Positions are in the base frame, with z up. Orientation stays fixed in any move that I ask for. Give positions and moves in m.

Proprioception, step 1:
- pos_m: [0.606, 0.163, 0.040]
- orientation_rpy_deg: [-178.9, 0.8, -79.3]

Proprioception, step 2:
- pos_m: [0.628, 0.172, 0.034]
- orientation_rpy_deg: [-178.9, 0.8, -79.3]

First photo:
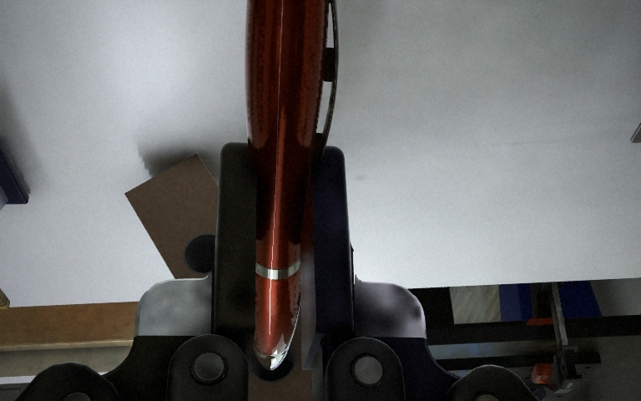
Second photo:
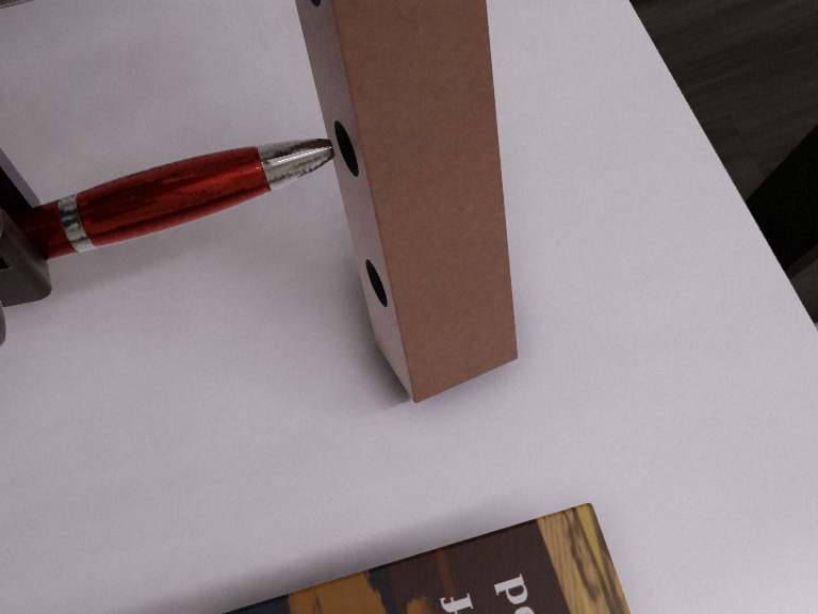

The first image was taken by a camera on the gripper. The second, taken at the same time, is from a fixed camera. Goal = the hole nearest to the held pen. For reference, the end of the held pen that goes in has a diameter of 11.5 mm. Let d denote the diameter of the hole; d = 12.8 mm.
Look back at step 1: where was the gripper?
[0.606, 0.163, 0.040]
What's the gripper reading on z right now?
0.034
